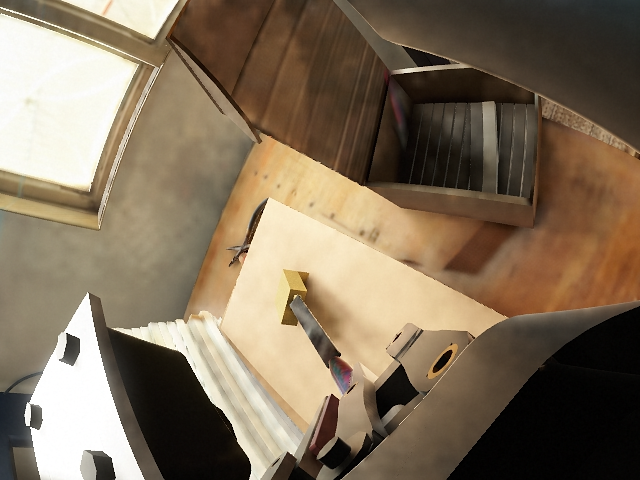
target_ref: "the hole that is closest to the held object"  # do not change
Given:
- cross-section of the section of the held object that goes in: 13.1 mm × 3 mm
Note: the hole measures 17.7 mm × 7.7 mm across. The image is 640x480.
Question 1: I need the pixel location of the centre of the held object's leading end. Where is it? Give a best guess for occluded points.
[294, 300]

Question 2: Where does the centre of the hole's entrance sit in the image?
[296, 303]

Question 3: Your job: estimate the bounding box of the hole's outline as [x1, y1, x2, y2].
[290, 294, 302, 311]

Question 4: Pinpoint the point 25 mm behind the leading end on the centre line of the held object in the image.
[301, 311]

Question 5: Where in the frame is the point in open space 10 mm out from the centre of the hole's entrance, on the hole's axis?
[298, 308]

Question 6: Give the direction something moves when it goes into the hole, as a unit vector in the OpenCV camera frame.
[-0.26, -0.31, 0.91]

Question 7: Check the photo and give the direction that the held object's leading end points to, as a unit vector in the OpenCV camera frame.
[-0.32, -0.21, 0.92]

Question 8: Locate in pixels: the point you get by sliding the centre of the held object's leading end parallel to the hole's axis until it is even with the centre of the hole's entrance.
[294, 300]

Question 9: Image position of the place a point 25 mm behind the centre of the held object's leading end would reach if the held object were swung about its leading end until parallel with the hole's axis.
[299, 314]

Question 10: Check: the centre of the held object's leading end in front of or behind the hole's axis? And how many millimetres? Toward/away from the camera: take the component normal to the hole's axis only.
In front, 4.2 mm

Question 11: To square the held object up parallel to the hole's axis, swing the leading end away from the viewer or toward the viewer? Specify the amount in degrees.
Toward, 5°

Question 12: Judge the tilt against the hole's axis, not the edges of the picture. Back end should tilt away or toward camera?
away

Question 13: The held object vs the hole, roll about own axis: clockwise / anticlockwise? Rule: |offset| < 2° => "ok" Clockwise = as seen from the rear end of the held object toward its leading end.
Clockwise

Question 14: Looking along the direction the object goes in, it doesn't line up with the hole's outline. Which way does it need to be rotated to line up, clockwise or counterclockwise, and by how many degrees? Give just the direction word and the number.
counterclockwise 25

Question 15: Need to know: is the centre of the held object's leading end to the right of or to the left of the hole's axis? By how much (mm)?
Left, 0.6 mm

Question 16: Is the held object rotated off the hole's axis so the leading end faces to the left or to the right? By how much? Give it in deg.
Left, 5°
